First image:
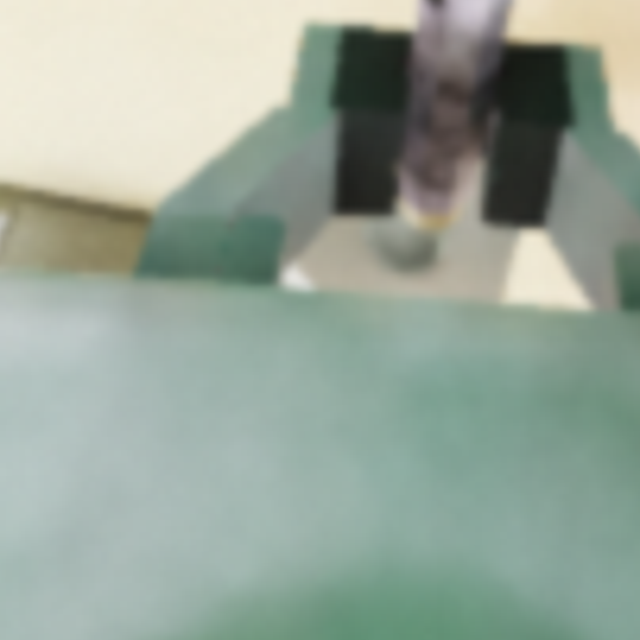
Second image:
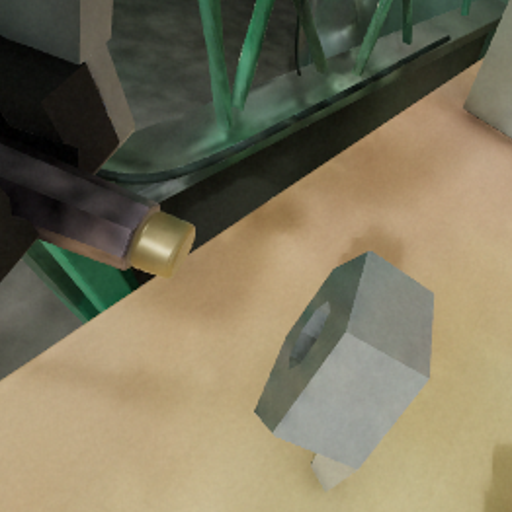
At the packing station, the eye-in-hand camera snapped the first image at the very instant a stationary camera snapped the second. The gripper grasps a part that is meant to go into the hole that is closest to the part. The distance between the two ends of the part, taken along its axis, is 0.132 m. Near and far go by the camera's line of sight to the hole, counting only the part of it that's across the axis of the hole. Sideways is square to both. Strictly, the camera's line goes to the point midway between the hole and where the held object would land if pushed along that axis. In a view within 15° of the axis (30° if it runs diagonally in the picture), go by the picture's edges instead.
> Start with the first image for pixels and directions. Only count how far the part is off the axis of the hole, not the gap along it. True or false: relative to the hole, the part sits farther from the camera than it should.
False
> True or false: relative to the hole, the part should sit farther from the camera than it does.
True
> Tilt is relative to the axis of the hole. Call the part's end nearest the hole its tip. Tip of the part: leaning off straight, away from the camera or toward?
Toward
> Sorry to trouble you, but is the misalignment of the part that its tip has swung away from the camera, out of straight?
No
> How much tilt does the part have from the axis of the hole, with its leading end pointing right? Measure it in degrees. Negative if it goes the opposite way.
8
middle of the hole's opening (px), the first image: [407, 226]
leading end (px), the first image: [430, 200]
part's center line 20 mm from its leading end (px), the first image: [443, 124]
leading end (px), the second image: [184, 253]
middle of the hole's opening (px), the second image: [308, 334]
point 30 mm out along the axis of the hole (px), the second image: [160, 255]
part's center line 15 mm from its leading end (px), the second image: [79, 211]
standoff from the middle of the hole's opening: 26.4 mm
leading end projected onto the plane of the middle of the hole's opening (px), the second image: [321, 328]
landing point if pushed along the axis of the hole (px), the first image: [400, 267]
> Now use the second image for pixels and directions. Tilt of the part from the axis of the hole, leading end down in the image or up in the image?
up
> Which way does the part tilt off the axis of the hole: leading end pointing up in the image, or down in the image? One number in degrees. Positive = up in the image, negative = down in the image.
8
